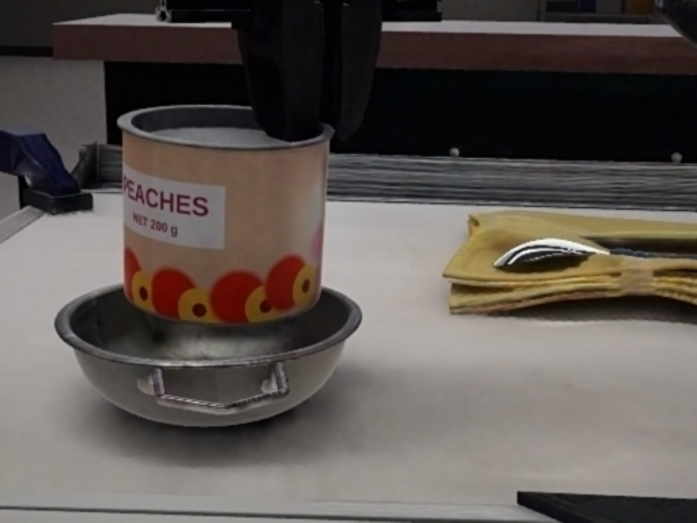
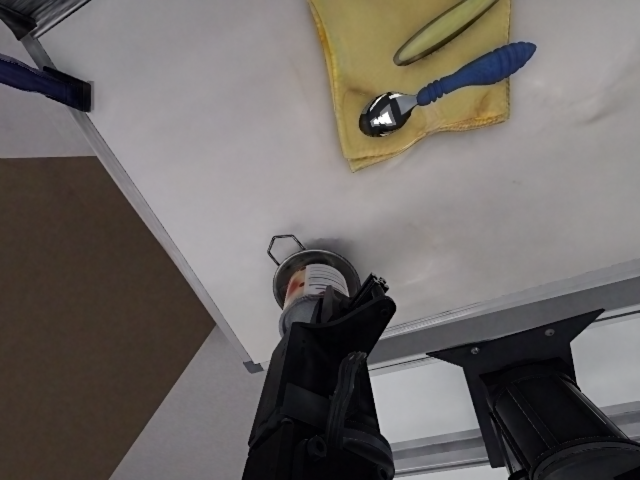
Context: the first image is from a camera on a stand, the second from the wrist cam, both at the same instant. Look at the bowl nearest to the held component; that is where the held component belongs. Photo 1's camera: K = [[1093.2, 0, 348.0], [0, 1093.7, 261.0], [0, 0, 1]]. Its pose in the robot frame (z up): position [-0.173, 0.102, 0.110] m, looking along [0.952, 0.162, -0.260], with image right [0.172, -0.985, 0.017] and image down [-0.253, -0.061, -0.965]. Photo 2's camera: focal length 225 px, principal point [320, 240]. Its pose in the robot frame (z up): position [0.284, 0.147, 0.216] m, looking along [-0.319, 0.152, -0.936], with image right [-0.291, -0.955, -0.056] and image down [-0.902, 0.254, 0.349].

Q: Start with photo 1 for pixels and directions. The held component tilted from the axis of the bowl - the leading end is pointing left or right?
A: Left
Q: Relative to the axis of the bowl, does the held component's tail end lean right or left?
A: Right
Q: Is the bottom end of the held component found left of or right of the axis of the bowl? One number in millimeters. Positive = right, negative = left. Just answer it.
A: 4.1
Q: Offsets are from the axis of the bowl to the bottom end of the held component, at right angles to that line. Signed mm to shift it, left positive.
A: 4.1 mm
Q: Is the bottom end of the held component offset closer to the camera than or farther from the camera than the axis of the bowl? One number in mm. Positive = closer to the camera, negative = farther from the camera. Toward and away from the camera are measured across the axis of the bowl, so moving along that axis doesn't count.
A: -3.3
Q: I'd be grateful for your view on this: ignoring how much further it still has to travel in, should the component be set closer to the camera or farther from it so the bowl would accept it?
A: closer
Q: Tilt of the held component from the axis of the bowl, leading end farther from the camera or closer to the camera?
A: Farther
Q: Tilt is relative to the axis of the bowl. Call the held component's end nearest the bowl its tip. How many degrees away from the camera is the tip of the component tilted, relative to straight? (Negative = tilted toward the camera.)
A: 3.7°
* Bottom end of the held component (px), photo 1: [223, 290]
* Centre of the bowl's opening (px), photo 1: [210, 312]
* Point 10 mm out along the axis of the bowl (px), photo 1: [210, 282]
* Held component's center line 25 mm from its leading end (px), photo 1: [225, 217]
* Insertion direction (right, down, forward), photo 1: [-0.02, 0.97, 0.26]
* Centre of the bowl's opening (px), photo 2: [316, 290]
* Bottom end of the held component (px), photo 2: [317, 289]
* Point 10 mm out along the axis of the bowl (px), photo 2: [315, 295]
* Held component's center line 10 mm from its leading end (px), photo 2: [317, 295]
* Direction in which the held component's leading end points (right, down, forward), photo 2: [-0.01, -0.38, 0.93]
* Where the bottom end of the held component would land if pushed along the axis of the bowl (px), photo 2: [317, 286]
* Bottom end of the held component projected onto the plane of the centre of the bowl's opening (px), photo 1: [223, 309]
